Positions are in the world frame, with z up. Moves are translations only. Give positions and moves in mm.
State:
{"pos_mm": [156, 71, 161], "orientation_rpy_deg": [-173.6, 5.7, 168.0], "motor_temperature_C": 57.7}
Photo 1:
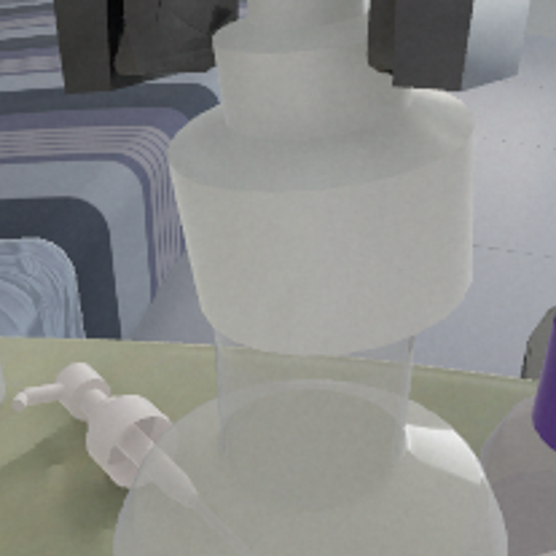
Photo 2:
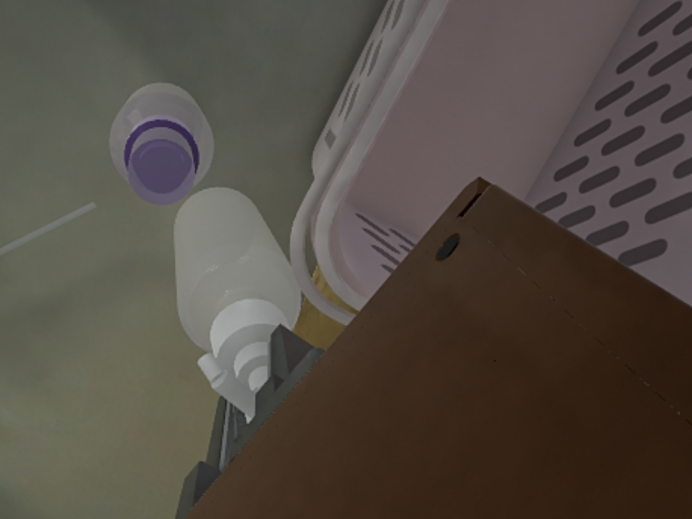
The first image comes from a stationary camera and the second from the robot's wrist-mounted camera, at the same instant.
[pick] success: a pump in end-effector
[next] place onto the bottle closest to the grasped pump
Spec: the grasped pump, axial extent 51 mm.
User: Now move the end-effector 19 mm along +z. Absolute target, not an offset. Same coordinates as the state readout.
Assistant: [156, 71, 180]

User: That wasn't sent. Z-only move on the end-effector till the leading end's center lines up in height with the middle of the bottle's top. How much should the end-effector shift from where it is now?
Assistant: [0, 0, -18]
